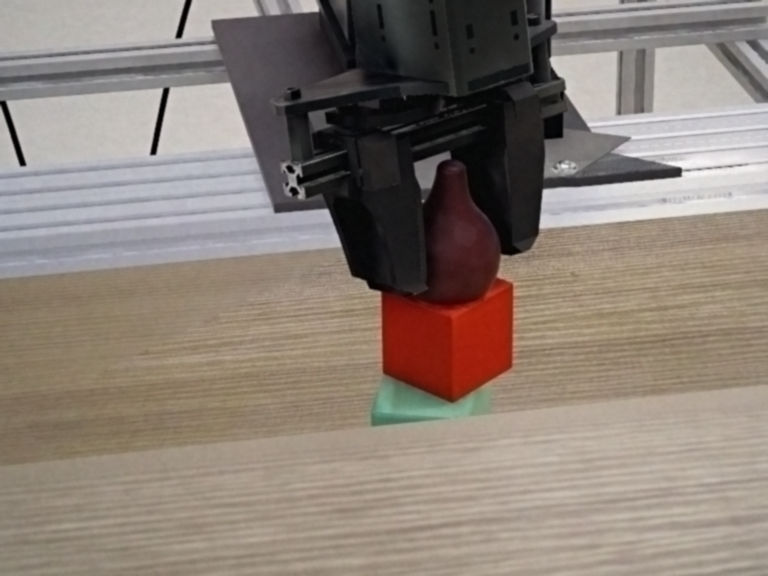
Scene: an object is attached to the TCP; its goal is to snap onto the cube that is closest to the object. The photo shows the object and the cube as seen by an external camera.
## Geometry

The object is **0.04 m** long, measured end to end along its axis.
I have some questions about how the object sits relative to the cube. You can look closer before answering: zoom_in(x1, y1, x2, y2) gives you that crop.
zoom_in(320, 120, 560, 360)
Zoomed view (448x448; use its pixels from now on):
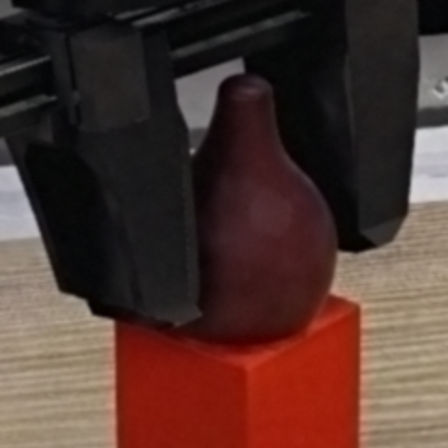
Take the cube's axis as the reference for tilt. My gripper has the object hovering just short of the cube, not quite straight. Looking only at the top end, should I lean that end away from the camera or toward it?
Away from the camera.
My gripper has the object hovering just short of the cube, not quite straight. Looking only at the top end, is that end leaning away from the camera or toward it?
Toward the camera.
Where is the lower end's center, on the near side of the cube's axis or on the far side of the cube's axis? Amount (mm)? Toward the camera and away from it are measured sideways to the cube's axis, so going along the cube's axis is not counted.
near side, 0.3 mm
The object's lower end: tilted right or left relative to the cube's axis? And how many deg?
left, 3°
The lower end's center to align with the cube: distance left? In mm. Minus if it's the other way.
-0.6
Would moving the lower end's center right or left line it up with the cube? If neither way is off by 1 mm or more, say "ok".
ok
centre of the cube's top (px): [235, 309]
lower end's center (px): [232, 301]
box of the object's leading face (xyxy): [141, 256, 322, 348]
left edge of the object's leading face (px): [140, 297]
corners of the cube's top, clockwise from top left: [107, 316], [224, 254], [363, 302], [248, 367]
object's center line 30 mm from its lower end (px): [242, 134]
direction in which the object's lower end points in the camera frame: [-0.04, 0.86, 0.50]
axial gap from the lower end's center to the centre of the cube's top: 1.6 mm
